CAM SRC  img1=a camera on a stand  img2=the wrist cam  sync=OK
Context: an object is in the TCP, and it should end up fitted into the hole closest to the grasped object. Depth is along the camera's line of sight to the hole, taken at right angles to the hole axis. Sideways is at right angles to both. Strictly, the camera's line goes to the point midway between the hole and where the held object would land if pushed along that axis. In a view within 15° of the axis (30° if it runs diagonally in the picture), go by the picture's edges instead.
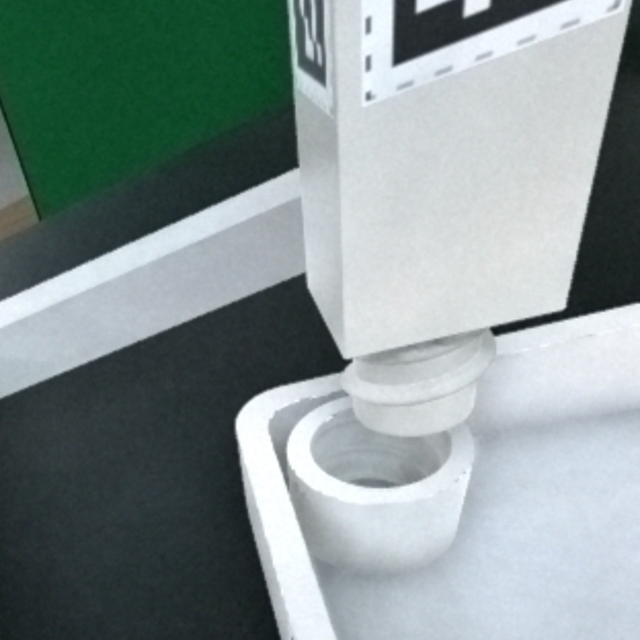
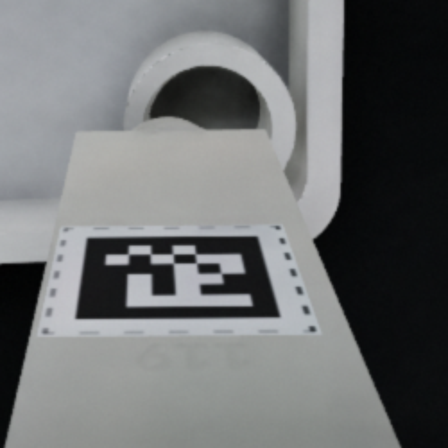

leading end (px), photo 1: x=410, y=408
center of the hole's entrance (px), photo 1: x=377, y=444
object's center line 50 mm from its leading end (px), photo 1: x=423, y=158
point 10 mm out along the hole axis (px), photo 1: x=379, y=408
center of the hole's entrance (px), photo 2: x=206, y=130
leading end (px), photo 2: x=166, y=166
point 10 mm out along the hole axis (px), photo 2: x=209, y=141
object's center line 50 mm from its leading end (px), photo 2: x=175, y=283
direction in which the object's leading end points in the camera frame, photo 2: [0.01, -0.40, 0.91]
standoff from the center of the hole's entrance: 0.0021 m
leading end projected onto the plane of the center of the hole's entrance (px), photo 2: x=166, y=164
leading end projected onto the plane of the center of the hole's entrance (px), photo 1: x=409, y=416
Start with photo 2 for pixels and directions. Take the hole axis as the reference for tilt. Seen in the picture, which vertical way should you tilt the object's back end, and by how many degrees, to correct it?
Up, 6°
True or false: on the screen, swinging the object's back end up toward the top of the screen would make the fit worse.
False
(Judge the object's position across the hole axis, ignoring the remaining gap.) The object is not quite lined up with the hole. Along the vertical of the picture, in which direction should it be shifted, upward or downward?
Upward
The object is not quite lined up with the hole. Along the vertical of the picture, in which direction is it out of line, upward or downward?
Downward
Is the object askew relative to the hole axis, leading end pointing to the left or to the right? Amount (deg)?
left, 1 deg
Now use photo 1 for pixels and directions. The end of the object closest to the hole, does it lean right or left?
It leans right.
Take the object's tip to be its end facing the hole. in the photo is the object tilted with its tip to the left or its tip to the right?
right
